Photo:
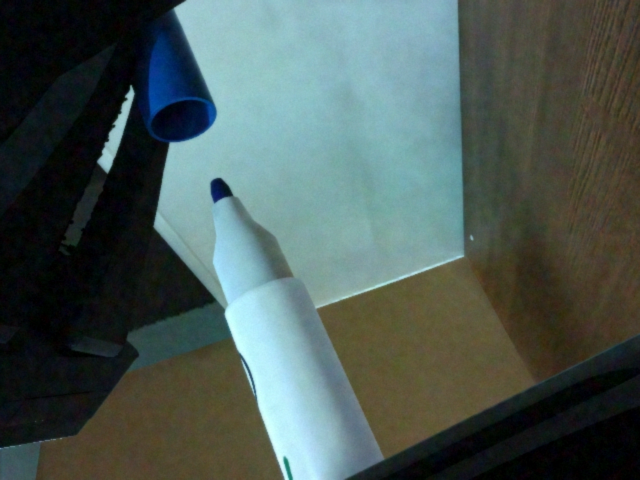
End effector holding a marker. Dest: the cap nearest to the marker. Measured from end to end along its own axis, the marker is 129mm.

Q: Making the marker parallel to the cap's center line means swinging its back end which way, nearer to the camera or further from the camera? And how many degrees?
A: further, 4°
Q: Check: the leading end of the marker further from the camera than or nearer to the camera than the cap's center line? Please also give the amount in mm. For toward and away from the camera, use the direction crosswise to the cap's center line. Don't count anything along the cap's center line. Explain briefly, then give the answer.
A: Leading end at (215, 179), cap at (182, 120)
Gap along the axis ≈ 16.8 mm
Pushed straight in, it lands at (189, 113)
Its miss has a component of 5.2 px nearer to the camera
Scale that way ≈ 2.83 px/mm
Offset = 5.2 / 2.83 = 1.8 mm
So: nearer, 1.8 mm
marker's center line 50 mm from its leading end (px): (313, 417)
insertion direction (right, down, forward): [-0.39, -0.87, 0.31]
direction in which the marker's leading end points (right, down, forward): [-0.40, -0.84, 0.38]
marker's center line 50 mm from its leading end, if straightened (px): (309, 420)
